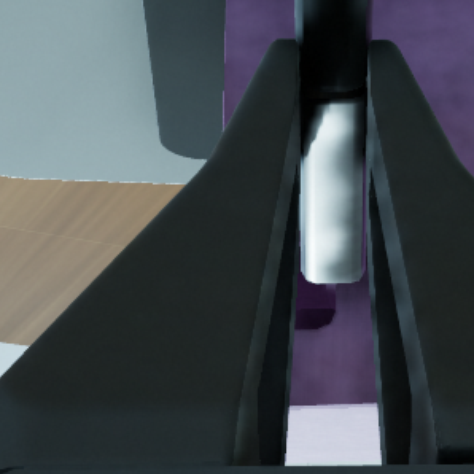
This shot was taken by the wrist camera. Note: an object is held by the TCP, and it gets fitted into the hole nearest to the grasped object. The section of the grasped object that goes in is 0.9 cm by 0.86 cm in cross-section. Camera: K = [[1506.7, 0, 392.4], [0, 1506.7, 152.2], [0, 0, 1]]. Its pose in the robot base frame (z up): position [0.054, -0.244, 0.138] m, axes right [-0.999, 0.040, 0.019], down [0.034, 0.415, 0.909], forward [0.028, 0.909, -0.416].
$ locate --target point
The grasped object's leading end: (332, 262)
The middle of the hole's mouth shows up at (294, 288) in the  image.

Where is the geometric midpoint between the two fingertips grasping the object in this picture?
(333, 75)
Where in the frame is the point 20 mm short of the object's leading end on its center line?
(333, 149)
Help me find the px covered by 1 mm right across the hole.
7.2
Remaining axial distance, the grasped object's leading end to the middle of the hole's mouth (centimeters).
0.8 cm
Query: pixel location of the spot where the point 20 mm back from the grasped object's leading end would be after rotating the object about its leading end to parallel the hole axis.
(320, 205)
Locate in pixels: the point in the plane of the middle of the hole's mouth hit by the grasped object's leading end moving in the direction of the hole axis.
(337, 283)
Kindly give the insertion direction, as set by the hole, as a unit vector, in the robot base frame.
[0.00, 1.00, 0.00]
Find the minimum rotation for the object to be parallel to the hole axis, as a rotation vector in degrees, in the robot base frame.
[-25, 0, 4]
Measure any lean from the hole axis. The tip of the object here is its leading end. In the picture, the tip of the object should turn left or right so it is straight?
right
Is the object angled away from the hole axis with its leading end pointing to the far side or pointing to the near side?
Near side
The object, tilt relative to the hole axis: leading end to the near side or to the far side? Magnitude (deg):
23° to the near side
